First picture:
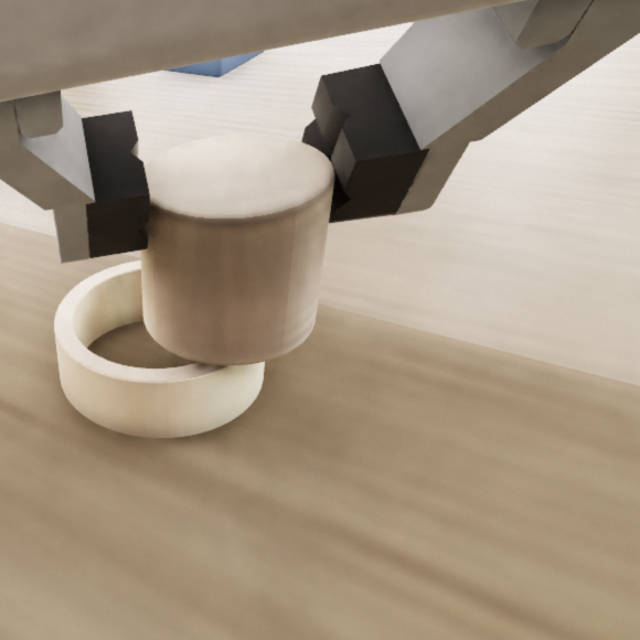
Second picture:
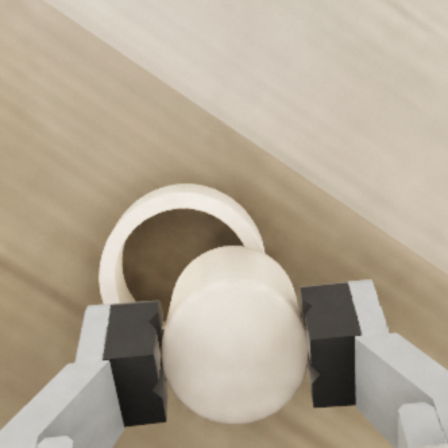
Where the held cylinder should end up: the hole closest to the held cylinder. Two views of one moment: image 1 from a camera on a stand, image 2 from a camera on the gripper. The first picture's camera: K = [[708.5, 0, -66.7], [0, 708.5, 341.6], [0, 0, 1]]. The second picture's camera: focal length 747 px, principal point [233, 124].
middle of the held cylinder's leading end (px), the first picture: [225, 315]
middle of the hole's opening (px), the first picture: [155, 314]
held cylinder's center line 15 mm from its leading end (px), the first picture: [228, 246]
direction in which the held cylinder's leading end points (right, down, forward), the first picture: [0.21, 0.77, 0.60]
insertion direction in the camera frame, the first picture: [0.21, 0.78, 0.59]
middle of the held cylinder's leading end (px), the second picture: [233, 305]
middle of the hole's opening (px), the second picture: [183, 277]
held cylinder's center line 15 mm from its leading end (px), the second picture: [234, 328]
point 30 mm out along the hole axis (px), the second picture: [174, 320]
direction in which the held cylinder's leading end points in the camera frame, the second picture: [-0.01, -0.08, 1.00]
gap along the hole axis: 0.0030 m
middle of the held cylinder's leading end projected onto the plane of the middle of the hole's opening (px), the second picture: [233, 301]
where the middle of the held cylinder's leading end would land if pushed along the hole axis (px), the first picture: [225, 328]
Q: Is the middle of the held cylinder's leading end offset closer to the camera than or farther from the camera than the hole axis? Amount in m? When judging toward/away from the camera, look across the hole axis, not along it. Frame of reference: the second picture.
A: 0.0051 m farther
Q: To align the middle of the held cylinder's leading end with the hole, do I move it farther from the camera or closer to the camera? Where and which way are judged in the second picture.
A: closer
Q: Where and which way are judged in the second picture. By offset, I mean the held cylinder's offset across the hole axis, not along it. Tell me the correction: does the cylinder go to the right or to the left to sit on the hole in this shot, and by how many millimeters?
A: To the left, 12.4 millimeters
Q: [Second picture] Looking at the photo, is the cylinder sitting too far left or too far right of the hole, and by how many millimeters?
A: Too far right, 12.4 mm
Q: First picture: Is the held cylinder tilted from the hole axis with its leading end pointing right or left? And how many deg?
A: 0°
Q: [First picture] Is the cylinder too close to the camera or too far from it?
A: Too close
